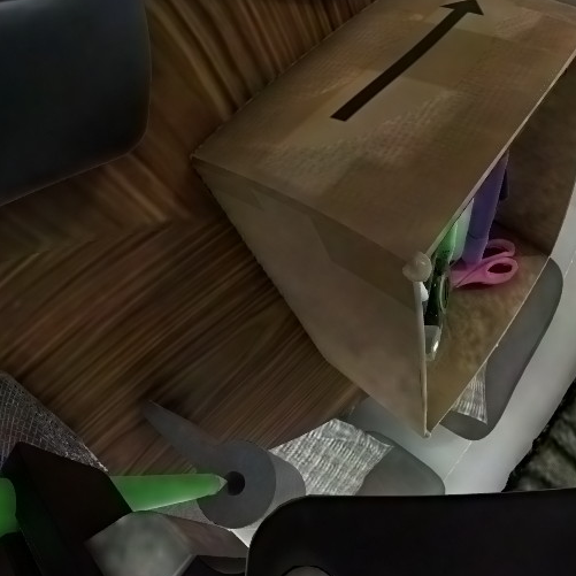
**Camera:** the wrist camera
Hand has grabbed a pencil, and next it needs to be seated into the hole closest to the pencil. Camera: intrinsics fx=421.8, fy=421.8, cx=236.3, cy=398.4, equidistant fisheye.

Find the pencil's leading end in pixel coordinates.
[225, 481]
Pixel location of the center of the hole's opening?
[233, 483]
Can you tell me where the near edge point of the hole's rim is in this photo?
[244, 486]
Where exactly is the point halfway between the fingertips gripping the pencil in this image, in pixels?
[39, 491]
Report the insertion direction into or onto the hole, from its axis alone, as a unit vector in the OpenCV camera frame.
[0.39, 0.30, 0.87]
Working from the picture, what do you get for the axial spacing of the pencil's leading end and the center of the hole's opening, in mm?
3 mm
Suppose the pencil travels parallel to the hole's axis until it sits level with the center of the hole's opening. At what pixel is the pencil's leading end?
[228, 482]
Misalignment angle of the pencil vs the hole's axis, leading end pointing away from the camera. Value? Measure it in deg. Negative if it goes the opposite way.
12
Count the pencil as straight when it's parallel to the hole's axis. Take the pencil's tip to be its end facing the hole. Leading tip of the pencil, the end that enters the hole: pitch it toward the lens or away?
Toward the lens
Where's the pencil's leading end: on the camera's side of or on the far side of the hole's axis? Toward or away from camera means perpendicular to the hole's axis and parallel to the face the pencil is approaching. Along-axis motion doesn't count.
far side
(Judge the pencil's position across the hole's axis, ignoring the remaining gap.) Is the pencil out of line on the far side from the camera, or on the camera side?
On the far side from the camera, 3 mm.
